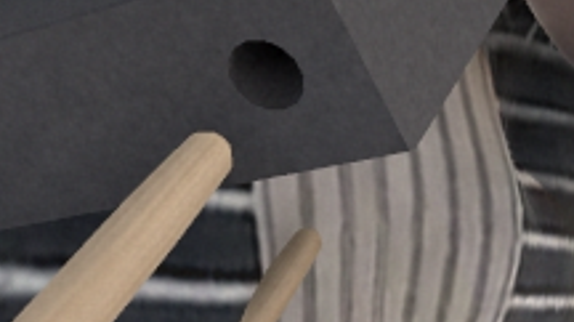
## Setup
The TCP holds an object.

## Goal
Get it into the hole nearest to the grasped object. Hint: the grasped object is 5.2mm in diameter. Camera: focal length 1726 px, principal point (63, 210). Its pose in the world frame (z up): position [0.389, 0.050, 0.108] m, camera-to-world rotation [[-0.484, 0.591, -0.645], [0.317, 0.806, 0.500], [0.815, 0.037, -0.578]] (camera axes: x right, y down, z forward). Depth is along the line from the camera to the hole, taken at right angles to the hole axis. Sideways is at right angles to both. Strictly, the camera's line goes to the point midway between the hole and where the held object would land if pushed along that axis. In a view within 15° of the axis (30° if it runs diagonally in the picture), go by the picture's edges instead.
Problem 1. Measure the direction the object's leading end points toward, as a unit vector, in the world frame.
[-1.00, 0.04, 0.03]

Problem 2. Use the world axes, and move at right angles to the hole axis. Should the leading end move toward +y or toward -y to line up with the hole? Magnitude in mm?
0.5 mm -y

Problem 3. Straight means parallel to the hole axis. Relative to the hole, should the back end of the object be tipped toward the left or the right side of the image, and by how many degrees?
Toward the right side, 3 degrees

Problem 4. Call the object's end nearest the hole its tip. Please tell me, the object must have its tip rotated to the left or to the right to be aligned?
To the left.

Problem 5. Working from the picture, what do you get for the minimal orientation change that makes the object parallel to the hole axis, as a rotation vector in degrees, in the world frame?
[0, -2, 2]

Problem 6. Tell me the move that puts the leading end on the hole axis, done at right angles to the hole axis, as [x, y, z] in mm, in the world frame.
[0.0, -0.5, 0.2]
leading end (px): (214, 147)
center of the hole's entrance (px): (265, 75)
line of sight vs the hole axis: 42°
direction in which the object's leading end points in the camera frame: [0.52, -0.56, 0.64]
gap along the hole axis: 9.2 mm
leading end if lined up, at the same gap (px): (215, 141)
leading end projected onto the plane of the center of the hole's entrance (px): (264, 81)
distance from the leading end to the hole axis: 0.6 mm
